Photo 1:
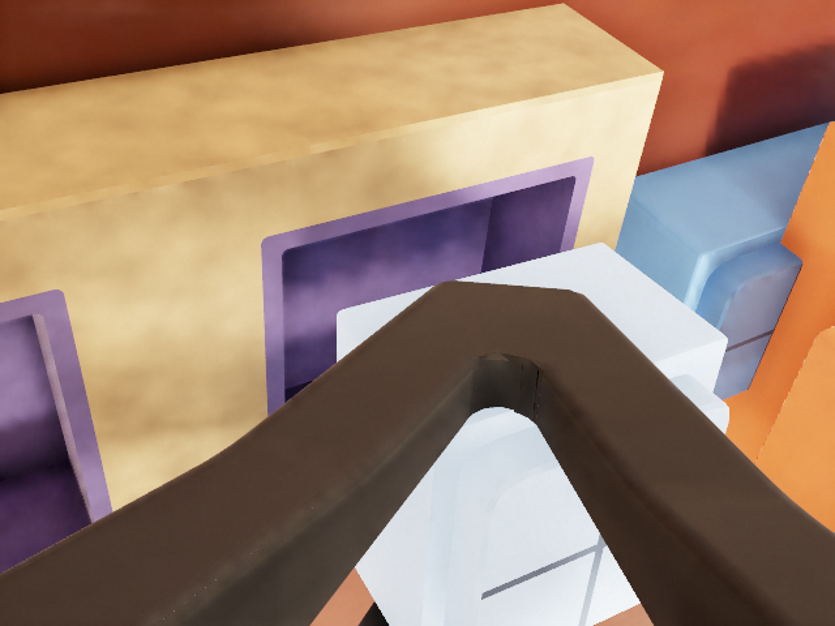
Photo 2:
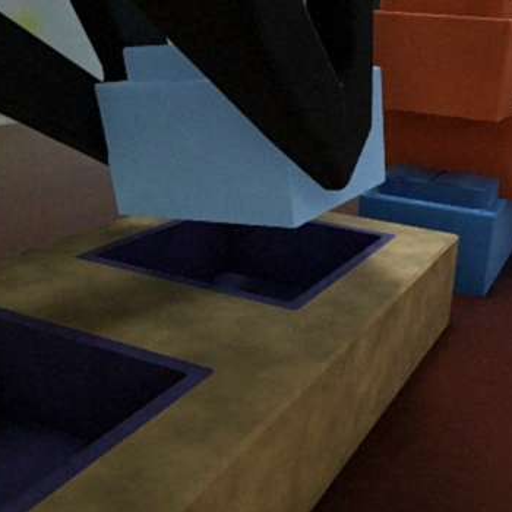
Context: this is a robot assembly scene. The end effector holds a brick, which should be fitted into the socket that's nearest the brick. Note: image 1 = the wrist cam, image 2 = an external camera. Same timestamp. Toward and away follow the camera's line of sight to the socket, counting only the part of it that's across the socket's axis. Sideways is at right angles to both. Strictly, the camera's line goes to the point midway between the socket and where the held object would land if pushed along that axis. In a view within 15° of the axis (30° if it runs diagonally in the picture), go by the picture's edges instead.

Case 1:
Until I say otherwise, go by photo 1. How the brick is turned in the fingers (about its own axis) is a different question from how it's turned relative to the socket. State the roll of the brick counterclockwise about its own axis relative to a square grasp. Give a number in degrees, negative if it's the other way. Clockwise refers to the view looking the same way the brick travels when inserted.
-2
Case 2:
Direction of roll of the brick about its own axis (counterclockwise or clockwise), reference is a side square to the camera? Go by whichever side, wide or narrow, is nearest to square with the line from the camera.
Clockwise
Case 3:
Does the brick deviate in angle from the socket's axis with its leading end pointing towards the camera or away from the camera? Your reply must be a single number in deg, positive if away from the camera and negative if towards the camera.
+6
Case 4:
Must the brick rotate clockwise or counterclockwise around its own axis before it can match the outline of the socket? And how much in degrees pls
Counterclockwise, 1°
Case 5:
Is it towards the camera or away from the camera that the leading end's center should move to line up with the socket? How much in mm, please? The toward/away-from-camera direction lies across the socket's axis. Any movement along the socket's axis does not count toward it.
Towards, 1.8 mm
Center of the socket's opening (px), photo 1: (425, 335)
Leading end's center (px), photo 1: (467, 394)
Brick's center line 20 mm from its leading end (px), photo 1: (574, 516)
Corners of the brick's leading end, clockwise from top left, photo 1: (335, 310), (603, 240), (563, 456), (337, 540)
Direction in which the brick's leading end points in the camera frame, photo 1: [-0.47, -0.52, 0.71]
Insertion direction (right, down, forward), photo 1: [-0.48, -0.61, 0.63]
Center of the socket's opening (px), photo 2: (250, 245)
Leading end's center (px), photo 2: (261, 196)
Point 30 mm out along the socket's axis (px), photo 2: (248, 58)
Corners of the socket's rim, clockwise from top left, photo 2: (92, 255), (224, 206), (383, 236), (290, 302)
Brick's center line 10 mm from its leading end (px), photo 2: (254, 135)
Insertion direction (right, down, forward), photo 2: [-0.07, 0.92, 0.39]
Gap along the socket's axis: 8.6 mm
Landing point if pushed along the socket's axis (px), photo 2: (261, 246)
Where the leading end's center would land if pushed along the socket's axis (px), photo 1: (429, 345)
